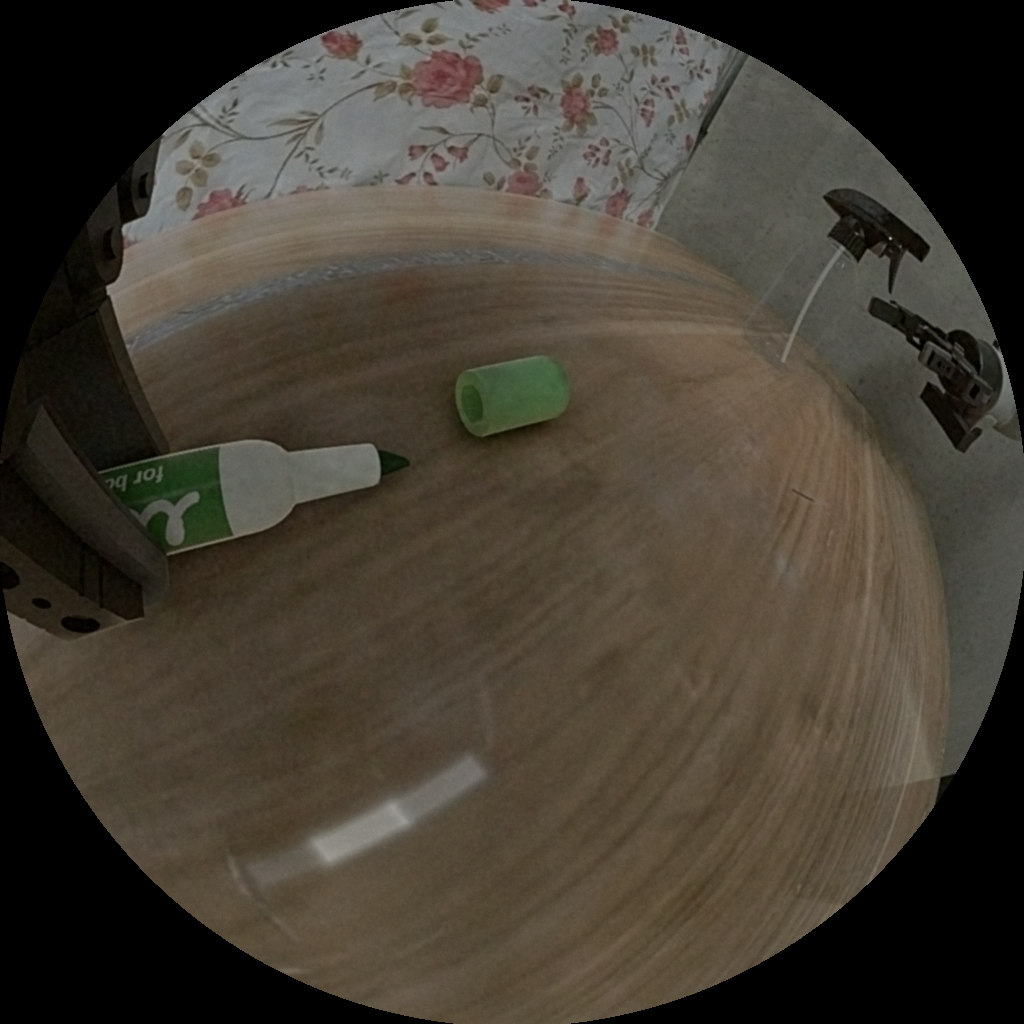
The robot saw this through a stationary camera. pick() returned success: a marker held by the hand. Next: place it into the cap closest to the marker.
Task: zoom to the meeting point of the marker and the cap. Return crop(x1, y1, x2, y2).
crop(240, 300, 570, 630)
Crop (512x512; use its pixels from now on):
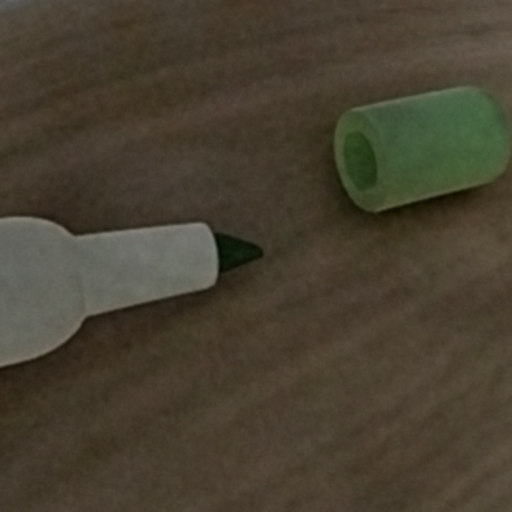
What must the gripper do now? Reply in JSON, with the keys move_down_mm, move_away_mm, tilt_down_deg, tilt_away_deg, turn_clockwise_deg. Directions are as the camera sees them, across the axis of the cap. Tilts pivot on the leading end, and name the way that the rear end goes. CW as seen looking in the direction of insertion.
{"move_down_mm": -7.7, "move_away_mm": 3.9, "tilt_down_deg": 10, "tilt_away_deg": 5, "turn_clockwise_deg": 0}
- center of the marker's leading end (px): (260,249)
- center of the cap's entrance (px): (359,161)
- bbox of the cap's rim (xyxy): [343, 129, 377, 192]
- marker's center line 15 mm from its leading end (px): (145,267)
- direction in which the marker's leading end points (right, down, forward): [0.78, -0.20, 0.60]
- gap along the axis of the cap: 19.5 mm
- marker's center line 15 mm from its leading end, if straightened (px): (149,290)
